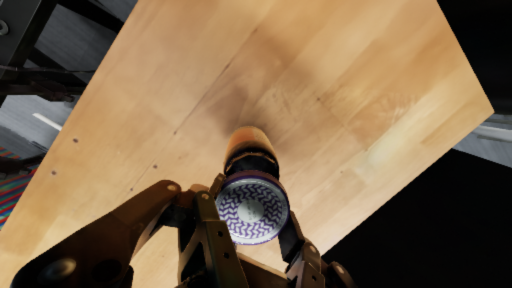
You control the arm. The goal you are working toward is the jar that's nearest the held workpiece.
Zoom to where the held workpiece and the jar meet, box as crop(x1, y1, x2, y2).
crop(190, 130, 320, 260)
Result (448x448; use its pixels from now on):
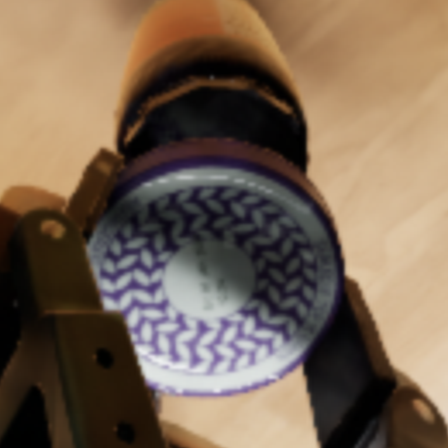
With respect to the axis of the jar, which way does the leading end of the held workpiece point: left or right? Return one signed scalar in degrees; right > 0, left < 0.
+3
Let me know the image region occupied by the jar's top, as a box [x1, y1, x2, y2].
[123, 86, 307, 250]
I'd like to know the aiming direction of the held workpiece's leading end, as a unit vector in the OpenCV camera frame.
[-0.03, -0.22, 0.98]
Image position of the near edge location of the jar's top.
[208, 85]
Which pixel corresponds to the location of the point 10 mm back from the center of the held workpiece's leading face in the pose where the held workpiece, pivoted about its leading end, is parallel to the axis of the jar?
[211, 287]
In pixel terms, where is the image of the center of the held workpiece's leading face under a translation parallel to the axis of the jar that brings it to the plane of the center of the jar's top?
[203, 183]
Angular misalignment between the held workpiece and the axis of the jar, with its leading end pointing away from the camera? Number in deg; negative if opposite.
+5
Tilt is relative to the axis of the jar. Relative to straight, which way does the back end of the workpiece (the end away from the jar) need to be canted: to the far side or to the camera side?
Far side
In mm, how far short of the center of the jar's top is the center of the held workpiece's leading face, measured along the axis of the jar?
36.3 mm
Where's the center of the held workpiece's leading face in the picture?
[209, 259]
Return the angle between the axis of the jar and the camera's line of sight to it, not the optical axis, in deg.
31
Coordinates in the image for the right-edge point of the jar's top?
[309, 162]
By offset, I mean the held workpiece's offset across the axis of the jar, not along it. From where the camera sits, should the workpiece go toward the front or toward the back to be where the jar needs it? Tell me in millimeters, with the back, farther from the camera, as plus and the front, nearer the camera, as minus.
-3.4 mm
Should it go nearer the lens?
Yes
